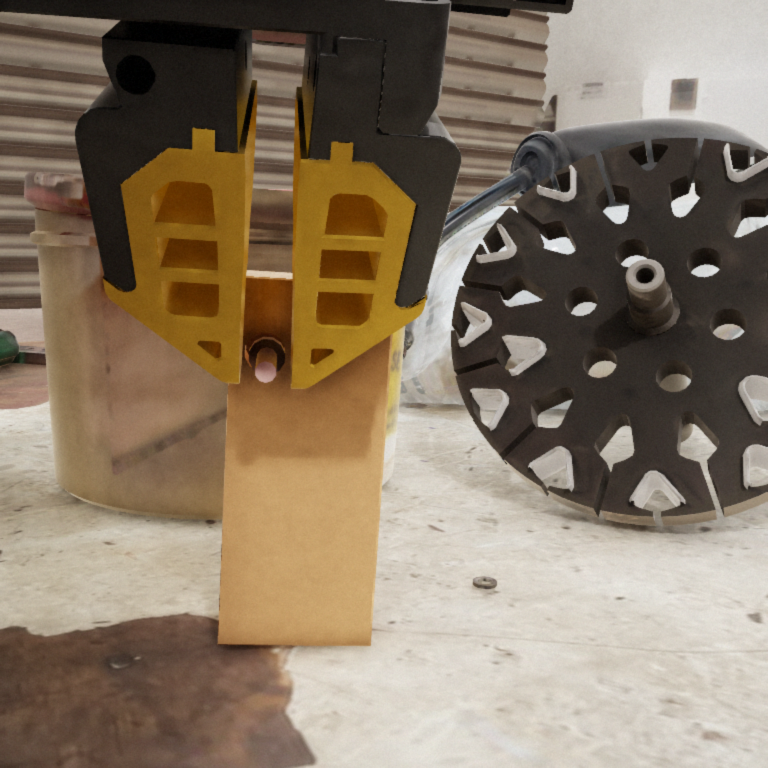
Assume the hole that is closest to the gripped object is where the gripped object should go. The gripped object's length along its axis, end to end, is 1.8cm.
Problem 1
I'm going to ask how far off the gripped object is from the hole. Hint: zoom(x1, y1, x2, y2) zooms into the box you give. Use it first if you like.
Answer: zoom(230, 300, 330, 400)
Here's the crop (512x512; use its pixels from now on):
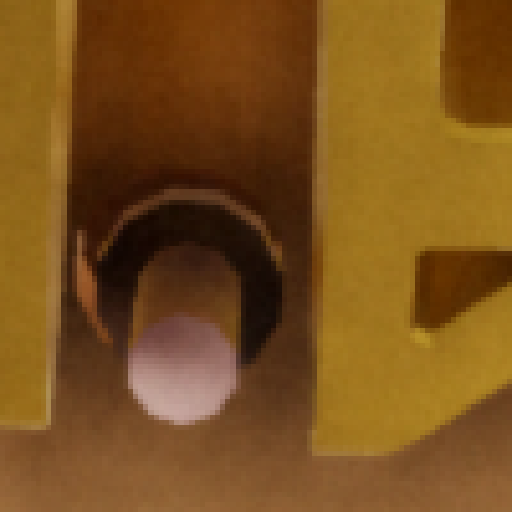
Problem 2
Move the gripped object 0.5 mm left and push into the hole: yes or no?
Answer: No. Swing the gripped object's rear end 3° up in the image, pivoting on its leading end. Then make that move, and push it straight in.
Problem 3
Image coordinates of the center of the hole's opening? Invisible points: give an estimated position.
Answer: [178, 268]
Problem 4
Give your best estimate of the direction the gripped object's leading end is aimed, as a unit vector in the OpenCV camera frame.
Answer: [-0.12, -0.24, 0.96]
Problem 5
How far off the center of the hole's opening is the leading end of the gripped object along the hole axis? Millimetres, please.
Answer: Hard to tell from nearly end-on: probably 0 to 13 mm. A side view would settle it.
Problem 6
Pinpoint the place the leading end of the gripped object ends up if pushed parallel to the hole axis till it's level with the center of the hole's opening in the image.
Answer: [190, 270]
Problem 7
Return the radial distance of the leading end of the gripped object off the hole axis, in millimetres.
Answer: 0.5 mm
